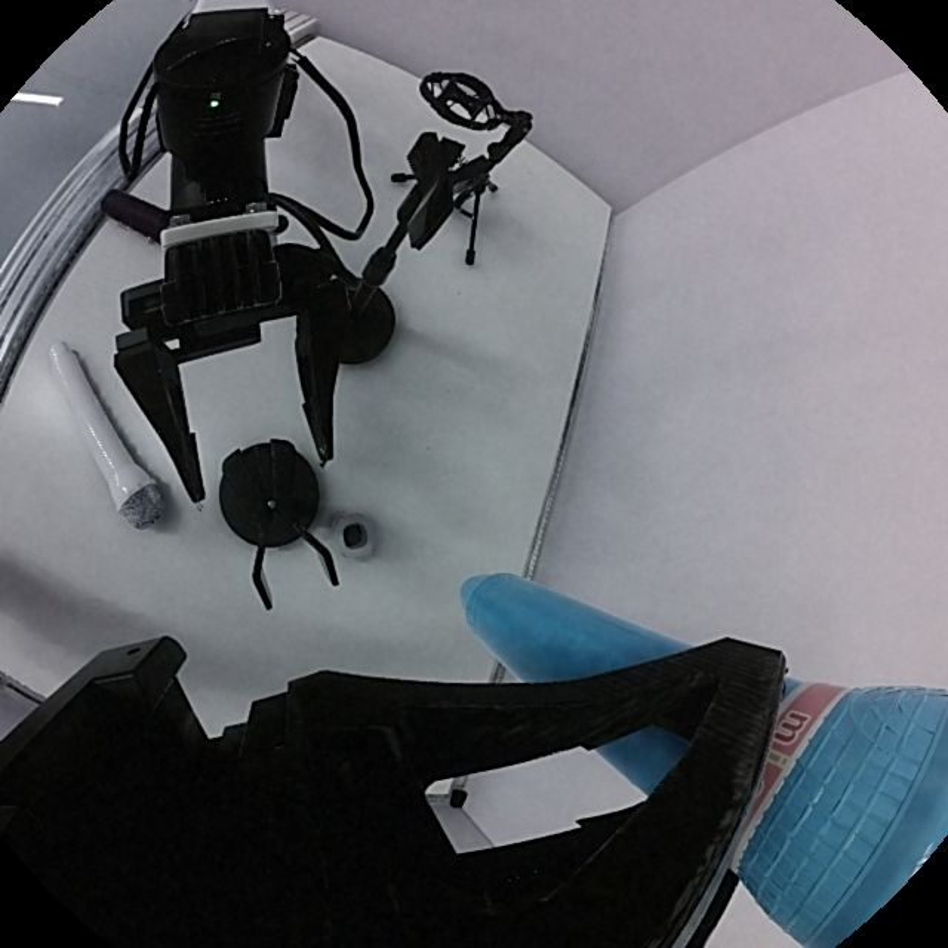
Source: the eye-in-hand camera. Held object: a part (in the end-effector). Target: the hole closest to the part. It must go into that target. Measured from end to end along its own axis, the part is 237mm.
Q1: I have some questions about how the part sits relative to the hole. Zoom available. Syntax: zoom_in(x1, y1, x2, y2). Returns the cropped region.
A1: zoom_in(190, 470, 530, 810)
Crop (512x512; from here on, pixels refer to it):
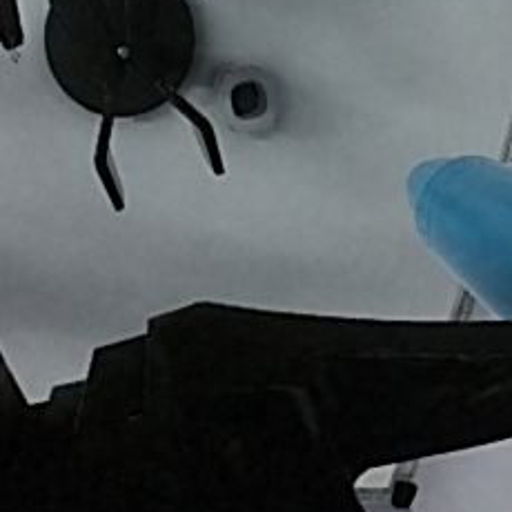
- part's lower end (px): (428, 181)
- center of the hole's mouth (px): (249, 100)
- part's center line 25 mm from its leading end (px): (454, 200)
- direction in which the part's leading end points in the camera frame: [-0.32, 0.04, 0.95]

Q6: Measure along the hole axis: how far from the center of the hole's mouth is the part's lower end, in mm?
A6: Unclear when looking along the axis: about 208 to 252 mm. A look from the side would settle it.
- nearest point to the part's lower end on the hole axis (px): (400, 162)
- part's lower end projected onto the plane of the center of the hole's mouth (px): (263, 110)

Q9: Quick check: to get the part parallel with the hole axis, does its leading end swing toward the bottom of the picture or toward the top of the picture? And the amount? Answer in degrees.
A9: down, 1 degree

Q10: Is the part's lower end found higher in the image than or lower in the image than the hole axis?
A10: lower

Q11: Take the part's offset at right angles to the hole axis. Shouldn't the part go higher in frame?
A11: Yes

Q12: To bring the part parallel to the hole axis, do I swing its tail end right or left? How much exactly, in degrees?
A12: right, 10 degrees

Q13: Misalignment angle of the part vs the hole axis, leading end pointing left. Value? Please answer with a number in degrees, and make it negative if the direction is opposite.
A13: -10
